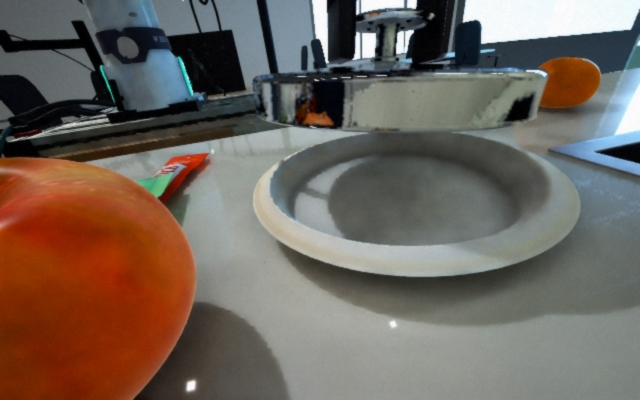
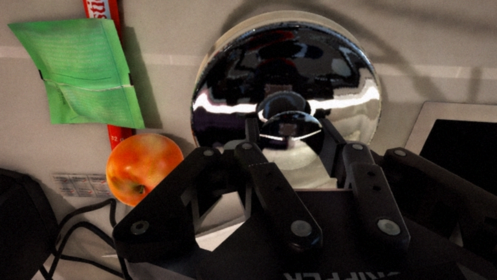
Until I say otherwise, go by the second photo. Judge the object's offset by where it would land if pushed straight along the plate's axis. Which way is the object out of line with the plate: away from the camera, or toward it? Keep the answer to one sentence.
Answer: It is out of line toward the camera.

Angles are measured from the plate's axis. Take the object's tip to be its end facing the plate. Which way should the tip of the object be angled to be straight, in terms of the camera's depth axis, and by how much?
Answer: Toward the camera, 2°

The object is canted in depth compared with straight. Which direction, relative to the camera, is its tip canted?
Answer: Away from the camera

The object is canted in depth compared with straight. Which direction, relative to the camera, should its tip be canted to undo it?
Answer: Toward the camera

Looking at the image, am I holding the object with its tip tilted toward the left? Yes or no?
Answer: Yes

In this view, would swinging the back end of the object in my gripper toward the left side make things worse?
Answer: No

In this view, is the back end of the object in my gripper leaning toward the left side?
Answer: No
